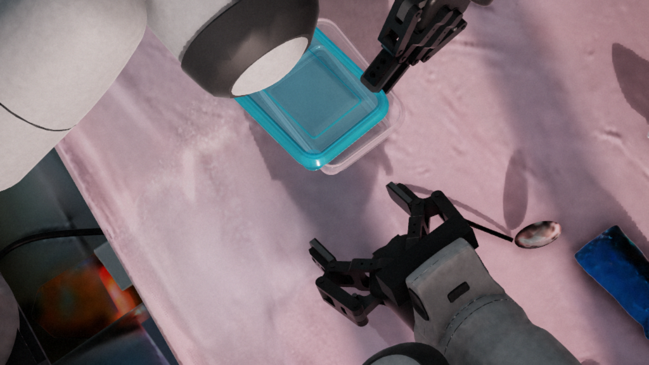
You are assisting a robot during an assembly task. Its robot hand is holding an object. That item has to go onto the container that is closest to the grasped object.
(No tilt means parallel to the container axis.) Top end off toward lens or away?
away

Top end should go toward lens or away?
toward

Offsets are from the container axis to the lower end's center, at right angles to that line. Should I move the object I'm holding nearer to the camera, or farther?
I should move it farther.

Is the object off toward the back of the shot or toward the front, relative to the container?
Toward the front

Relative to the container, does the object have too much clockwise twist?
No.

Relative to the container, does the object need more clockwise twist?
Yes.

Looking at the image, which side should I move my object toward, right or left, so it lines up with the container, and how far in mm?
Right, 22.1 mm
